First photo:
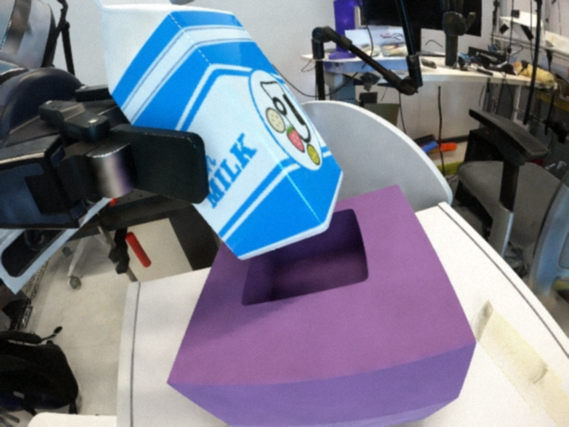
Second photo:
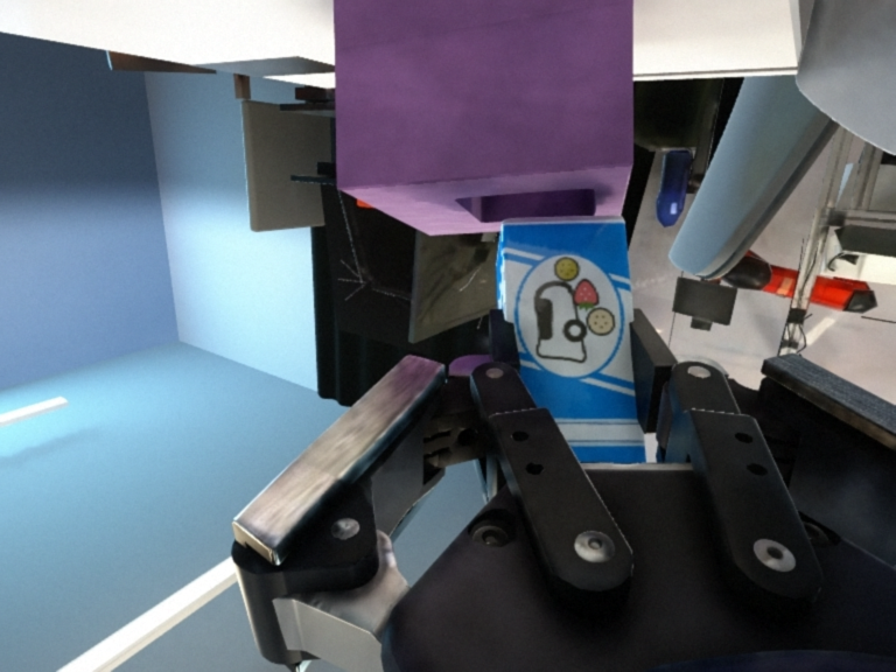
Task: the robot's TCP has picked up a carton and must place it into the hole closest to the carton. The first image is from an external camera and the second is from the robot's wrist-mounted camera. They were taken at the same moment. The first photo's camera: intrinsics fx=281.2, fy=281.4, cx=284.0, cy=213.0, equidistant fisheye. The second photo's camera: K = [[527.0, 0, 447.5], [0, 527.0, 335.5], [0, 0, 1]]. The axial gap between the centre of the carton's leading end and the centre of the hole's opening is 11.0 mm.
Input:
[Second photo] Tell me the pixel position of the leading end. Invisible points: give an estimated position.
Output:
(553, 238)
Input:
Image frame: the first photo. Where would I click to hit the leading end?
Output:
(295, 217)
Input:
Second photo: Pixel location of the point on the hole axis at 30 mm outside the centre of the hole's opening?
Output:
(531, 294)
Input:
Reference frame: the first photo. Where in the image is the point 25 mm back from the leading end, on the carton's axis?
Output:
(256, 163)
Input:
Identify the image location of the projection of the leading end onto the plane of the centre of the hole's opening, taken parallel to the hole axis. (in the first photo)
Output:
(304, 239)
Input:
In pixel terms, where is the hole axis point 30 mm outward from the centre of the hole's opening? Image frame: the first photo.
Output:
(272, 183)
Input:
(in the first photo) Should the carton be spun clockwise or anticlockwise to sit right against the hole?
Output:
anticlockwise
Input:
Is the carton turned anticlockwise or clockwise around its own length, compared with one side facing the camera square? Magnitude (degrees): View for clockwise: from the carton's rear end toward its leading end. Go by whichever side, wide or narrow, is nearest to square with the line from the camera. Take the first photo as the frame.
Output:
clockwise, 33 deg
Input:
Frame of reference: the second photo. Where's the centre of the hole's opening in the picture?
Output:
(530, 208)
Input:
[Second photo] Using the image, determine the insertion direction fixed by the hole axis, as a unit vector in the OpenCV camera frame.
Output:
[-0.01, -1.00, -0.03]
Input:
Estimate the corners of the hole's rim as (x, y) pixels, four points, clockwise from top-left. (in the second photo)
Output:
(452, 198), (596, 187), (596, 216), (482, 223)
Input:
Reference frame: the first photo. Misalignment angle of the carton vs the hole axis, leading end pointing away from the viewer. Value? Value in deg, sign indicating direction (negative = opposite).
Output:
-7
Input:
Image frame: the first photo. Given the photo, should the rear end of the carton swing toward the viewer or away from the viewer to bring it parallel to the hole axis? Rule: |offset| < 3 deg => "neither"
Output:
toward
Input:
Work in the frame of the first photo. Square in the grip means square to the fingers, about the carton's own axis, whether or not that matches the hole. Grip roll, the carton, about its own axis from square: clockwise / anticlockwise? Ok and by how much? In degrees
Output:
0 deg
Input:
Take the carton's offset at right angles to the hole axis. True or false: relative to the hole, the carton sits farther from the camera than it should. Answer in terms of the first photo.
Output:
True
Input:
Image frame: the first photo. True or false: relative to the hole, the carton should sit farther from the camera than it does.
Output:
False
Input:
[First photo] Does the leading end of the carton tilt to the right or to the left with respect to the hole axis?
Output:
right
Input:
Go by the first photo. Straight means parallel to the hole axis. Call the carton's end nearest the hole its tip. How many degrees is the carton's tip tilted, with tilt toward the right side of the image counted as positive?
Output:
12°
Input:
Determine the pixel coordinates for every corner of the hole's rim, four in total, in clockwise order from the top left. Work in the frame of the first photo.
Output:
(258, 233), (354, 206), (371, 279), (238, 307)
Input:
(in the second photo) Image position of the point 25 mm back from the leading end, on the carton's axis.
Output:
(558, 308)
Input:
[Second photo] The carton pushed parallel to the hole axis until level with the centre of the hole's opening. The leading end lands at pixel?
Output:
(553, 206)
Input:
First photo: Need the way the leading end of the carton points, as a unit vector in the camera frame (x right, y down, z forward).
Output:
[0.56, 0.76, 0.33]
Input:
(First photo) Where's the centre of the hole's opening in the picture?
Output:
(303, 251)
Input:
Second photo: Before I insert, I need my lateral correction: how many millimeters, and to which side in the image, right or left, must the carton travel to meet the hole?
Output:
7.8 mm, left
